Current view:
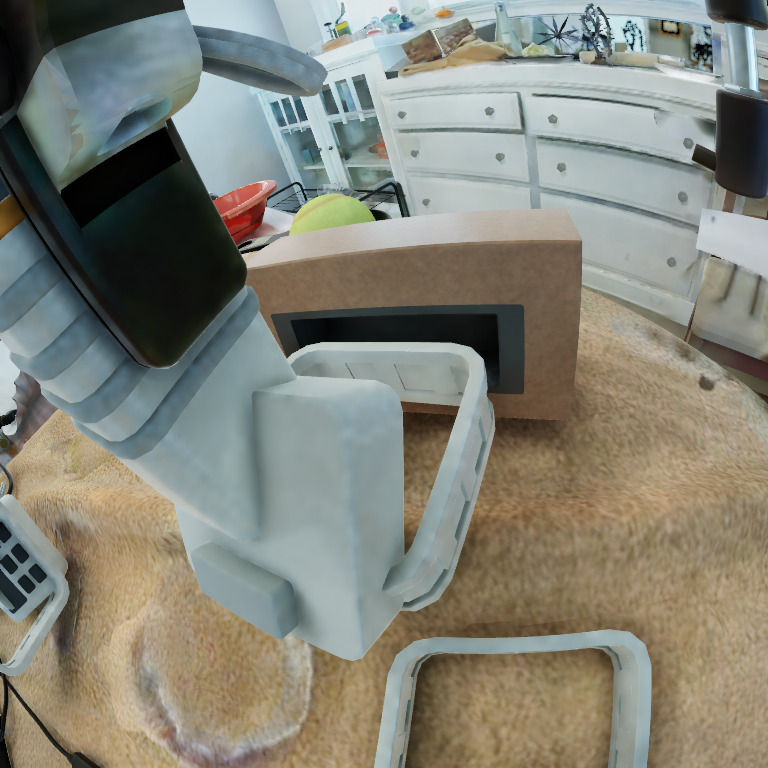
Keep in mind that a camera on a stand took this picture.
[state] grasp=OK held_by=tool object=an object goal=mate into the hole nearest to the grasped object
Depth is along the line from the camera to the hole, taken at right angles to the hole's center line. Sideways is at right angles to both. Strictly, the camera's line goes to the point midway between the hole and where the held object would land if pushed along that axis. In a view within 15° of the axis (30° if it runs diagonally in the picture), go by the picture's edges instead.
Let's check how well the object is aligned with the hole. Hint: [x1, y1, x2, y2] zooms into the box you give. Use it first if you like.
[130, 220, 590, 680]
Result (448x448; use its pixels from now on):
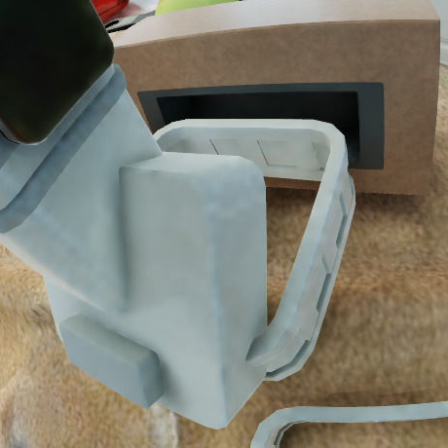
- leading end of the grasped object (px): (256, 144)
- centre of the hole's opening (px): (253, 127)
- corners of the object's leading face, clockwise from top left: (176, 118), (330, 118), (343, 174), (203, 163)
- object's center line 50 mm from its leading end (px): (198, 264)
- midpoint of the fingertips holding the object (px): (14, 102)
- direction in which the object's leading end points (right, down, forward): [0.36, -0.74, 0.57]
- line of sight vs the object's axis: 53°
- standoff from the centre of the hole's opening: 5 mm
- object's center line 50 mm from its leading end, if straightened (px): (202, 249)
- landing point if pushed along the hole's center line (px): (260, 136)
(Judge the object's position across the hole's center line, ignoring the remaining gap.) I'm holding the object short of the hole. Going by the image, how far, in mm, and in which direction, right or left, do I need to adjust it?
4 mm, left
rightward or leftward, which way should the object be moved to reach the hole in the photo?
leftward
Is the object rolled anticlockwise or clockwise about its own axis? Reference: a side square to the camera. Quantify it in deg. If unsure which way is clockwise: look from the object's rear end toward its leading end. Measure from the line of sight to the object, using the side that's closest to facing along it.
anticlockwise, 35°
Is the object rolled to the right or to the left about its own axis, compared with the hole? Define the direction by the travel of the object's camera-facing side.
left
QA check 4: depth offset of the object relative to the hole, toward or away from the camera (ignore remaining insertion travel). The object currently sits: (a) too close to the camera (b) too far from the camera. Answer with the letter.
b
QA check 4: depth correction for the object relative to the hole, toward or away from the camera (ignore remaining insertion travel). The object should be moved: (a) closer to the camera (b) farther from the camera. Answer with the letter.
a
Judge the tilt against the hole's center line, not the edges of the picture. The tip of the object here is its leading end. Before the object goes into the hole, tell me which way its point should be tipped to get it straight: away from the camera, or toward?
Away
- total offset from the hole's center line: 5 mm
